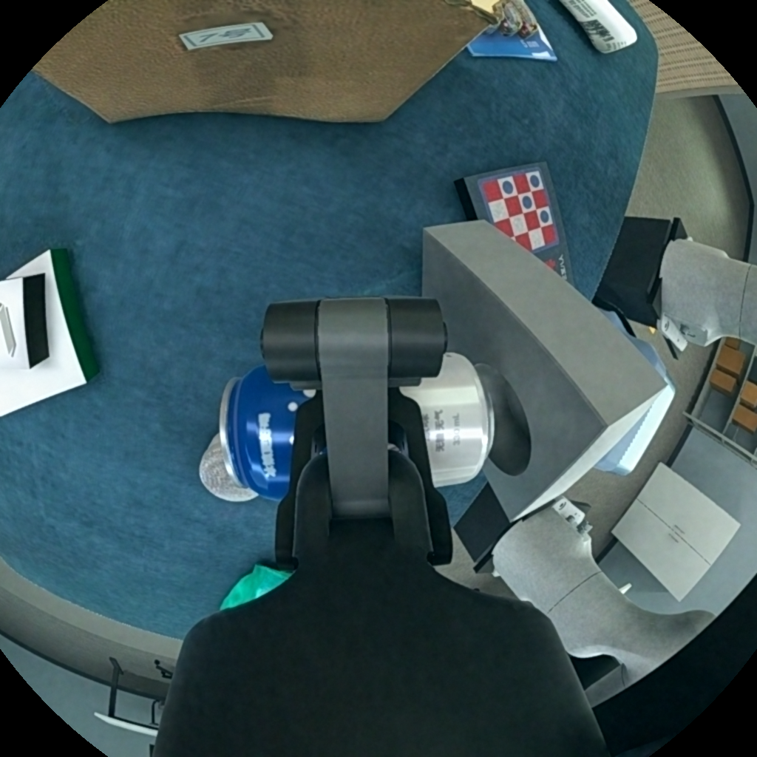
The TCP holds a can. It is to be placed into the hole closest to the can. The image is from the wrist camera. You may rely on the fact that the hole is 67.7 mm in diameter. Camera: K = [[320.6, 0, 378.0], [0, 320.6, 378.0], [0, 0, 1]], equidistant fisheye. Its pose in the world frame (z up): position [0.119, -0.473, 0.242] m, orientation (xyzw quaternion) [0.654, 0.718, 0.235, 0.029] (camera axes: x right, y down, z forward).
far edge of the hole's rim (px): (473, 428)
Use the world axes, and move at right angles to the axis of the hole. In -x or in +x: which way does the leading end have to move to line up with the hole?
+x
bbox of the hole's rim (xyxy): [465, 363, 531, 475]
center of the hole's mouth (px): (494, 421)
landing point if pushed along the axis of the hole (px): (501, 404)
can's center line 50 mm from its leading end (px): (374, 425)
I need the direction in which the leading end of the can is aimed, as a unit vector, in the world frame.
[-0.15, 0.98, 0.12]
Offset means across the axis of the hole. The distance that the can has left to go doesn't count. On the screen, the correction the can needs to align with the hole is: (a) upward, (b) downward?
(b) downward
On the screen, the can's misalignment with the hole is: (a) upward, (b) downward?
(a) upward
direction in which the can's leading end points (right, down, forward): [0.99, -0.06, 0.14]
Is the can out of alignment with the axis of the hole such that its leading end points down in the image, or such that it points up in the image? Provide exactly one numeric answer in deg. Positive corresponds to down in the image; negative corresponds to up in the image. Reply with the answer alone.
14
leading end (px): (471, 416)
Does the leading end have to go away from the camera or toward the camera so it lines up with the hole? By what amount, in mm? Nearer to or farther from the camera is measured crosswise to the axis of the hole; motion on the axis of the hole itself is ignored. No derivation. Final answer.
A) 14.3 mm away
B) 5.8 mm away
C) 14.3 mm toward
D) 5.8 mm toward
A
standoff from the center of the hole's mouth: 18.2 mm
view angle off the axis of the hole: 64 deg
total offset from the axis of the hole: 16.0 mm
